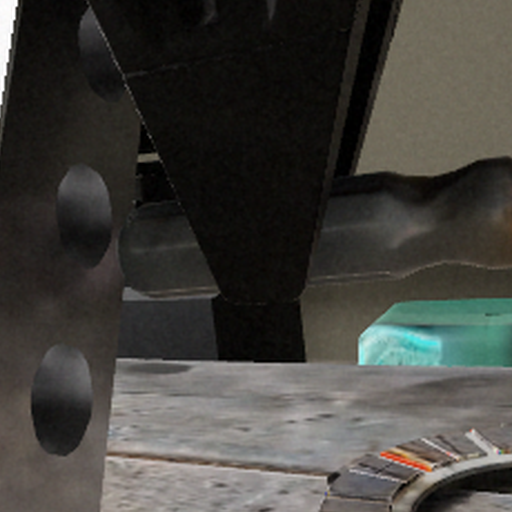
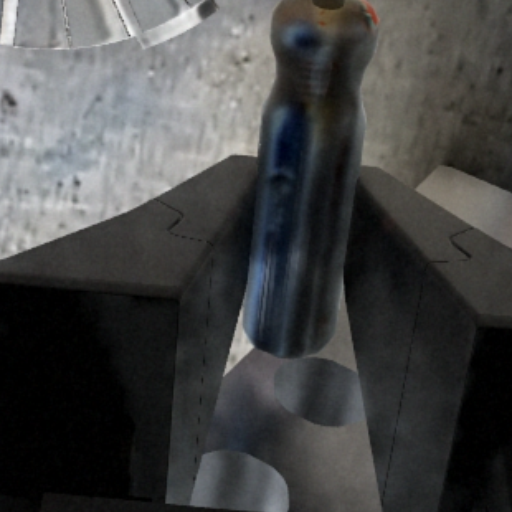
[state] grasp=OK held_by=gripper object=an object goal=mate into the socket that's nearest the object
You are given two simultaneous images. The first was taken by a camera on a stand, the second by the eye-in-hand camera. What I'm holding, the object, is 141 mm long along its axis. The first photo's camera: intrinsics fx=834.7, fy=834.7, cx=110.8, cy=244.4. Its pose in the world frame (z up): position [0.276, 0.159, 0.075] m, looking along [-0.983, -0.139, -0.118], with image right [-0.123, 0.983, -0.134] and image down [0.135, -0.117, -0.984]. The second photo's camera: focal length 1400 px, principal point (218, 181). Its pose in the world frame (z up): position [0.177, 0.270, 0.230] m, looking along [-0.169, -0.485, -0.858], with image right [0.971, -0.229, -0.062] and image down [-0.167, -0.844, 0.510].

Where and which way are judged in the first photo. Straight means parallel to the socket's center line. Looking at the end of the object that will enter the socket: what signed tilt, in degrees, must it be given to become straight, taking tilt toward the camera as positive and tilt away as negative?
-5.7°
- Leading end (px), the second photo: (285, 341)
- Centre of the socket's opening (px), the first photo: (85, 216)
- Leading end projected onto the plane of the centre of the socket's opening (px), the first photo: (113, 253)
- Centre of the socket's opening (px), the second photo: (322, 390)
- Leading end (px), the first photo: (127, 252)
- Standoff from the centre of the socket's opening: 2.7 mm
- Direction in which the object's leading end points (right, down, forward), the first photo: [-0.90, 0.08, 0.43]
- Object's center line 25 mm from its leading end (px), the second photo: (303, 204)
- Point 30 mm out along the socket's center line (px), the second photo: (369, 226)
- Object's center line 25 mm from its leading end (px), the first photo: (284, 240)
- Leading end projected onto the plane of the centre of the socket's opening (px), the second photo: (282, 355)

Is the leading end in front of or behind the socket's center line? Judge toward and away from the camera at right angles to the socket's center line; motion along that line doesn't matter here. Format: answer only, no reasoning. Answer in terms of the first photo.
Behind

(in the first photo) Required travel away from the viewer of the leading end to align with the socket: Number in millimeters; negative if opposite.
-7.2
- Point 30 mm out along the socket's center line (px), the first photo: (274, 200)

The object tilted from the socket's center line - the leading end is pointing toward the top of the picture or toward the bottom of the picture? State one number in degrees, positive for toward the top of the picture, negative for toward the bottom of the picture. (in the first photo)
-1.0
